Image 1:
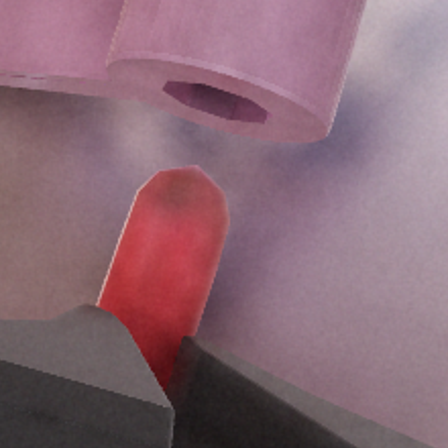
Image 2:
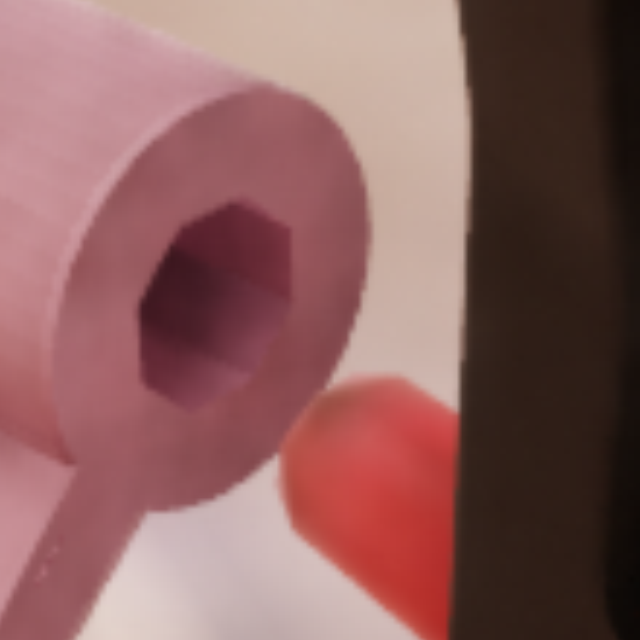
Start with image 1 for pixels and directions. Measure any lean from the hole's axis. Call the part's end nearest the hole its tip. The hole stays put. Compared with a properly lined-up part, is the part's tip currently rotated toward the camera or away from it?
The tip is rotated 15° toward the camera.
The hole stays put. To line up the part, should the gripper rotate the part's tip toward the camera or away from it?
Rotate the tip 15° away from the camera.
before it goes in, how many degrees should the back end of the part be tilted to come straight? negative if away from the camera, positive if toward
+15°
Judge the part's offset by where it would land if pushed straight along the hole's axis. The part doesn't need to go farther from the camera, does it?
No, it doesn't.
